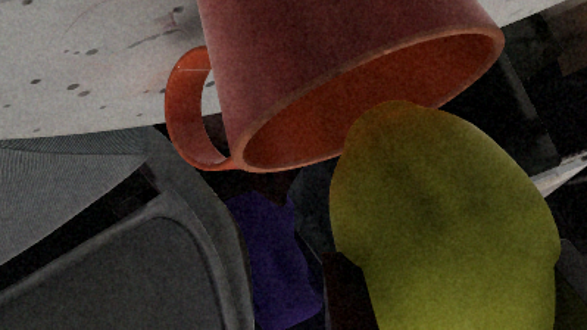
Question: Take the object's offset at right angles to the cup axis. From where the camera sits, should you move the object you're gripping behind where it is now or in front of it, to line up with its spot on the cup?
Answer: In front
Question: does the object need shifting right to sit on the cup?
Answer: no
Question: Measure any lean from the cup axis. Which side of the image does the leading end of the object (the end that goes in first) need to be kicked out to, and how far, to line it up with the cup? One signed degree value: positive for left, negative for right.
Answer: -2°
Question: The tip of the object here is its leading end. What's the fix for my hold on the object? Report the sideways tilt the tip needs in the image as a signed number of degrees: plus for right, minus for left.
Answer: 2°
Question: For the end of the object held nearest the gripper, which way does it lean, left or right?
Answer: right
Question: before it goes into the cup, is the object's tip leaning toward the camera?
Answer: no
